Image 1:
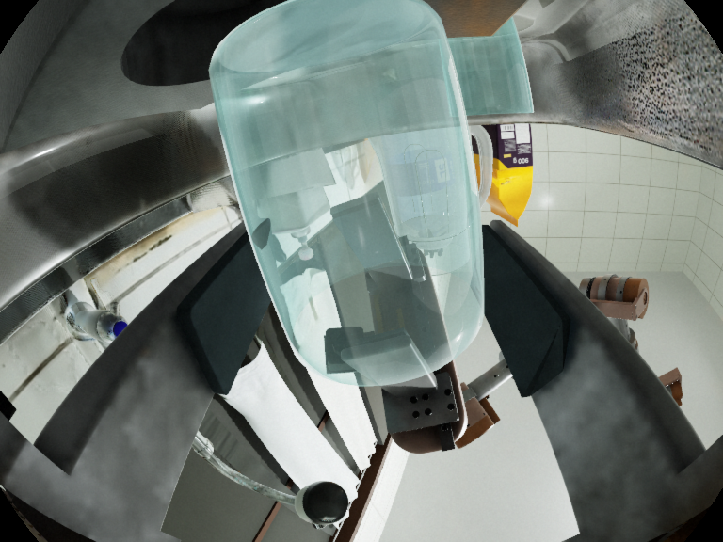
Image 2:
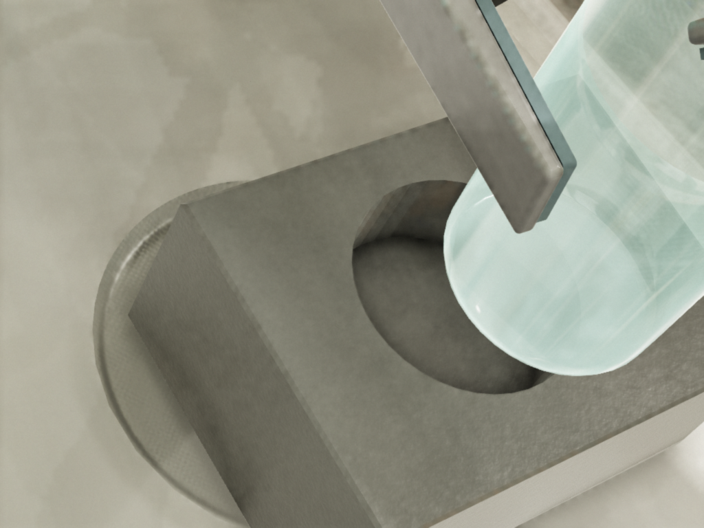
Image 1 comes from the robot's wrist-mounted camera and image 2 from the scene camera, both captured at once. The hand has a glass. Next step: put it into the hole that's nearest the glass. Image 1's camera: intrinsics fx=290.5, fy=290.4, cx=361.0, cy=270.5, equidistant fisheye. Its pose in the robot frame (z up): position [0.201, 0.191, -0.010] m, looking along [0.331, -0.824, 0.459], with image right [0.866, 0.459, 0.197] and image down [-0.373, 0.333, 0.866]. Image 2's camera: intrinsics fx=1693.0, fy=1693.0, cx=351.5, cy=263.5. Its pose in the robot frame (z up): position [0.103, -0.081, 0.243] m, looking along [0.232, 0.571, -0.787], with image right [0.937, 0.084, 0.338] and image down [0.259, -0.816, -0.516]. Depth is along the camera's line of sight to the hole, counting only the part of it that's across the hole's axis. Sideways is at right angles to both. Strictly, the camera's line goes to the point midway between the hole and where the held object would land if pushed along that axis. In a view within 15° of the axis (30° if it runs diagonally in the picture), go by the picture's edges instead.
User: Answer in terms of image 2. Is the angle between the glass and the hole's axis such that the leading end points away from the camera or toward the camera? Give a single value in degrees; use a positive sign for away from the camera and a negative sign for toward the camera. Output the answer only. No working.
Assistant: -1
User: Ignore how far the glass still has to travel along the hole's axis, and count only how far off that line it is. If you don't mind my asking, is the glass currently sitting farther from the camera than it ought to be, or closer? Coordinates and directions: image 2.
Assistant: farther
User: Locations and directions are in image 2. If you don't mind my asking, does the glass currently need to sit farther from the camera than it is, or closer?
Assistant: closer
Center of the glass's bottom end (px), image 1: (323, 38)
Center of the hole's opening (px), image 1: (243, 39)
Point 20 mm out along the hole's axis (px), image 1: (262, 119)
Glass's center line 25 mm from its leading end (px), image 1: (347, 140)
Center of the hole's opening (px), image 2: (468, 283)
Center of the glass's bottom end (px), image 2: (547, 278)
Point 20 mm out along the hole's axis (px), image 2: (506, 234)
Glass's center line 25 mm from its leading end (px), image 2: (599, 214)
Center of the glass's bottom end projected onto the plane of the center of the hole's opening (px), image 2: (538, 288)
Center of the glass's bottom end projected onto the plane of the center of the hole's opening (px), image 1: (319, 22)
